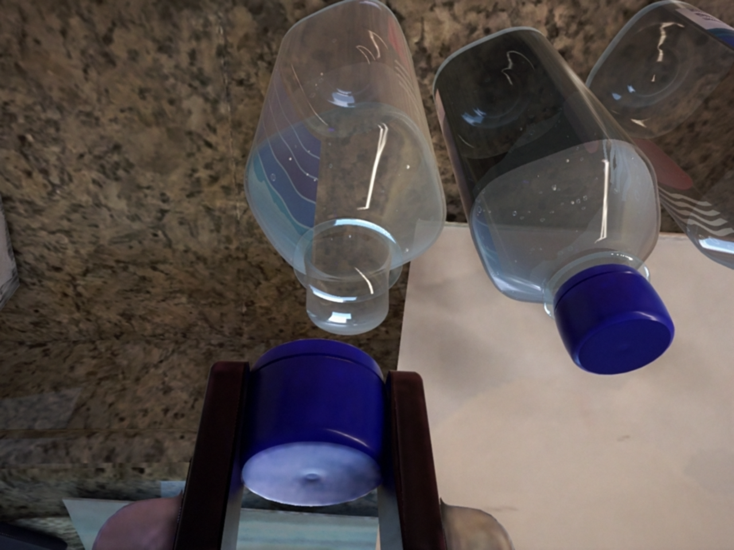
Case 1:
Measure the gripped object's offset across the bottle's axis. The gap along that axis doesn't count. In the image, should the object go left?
No
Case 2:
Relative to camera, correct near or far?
Far
